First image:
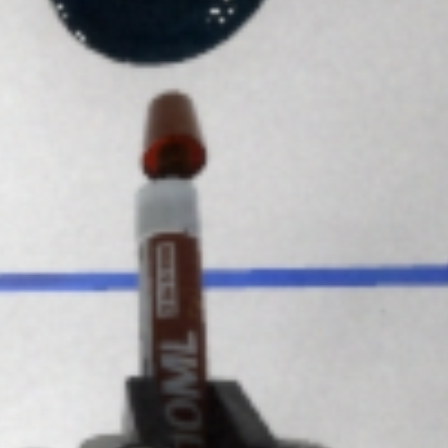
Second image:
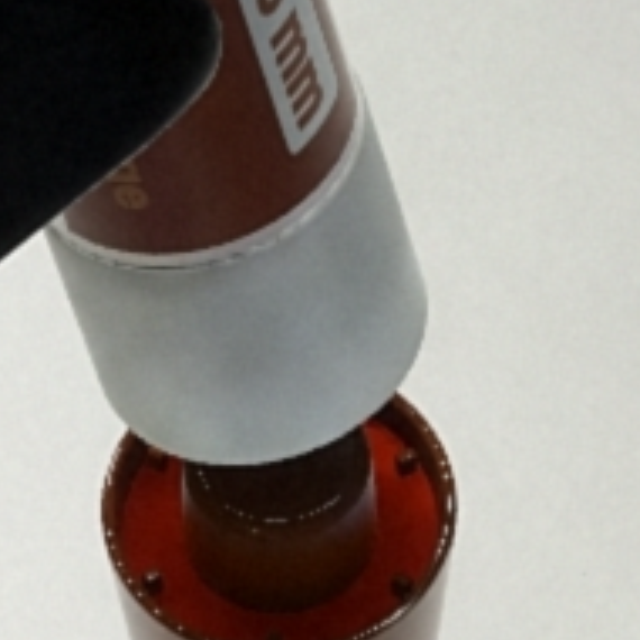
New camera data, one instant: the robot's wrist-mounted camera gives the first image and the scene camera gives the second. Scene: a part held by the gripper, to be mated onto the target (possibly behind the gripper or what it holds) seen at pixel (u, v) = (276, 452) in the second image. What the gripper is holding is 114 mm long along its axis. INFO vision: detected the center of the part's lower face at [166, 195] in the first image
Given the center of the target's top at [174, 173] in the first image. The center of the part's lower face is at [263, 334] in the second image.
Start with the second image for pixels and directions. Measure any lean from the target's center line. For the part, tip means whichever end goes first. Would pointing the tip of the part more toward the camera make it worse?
Yes

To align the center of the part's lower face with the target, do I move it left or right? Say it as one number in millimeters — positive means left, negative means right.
-0.4

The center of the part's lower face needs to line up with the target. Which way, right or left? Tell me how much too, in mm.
0.4 mm right

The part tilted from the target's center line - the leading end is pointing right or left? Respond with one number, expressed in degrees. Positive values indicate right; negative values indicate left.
11

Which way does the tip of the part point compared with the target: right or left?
Right

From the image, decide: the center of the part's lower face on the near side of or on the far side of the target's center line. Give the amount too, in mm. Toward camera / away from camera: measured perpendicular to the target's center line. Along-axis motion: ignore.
3.6 mm to the far side

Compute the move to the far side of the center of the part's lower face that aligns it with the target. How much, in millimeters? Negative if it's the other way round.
-3.6
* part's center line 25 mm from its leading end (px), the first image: [169, 274]
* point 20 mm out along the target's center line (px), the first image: [177, 224]
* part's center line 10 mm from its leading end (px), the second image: [220, 211]
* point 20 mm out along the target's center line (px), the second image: [266, 249]
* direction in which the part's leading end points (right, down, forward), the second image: [0.25, 0.63, 0.74]
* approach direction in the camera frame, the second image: [0.06, 0.52, 0.85]
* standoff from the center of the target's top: 6.0 mm
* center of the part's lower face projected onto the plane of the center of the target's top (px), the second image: [266, 394]
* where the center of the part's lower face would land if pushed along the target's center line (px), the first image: [165, 181]
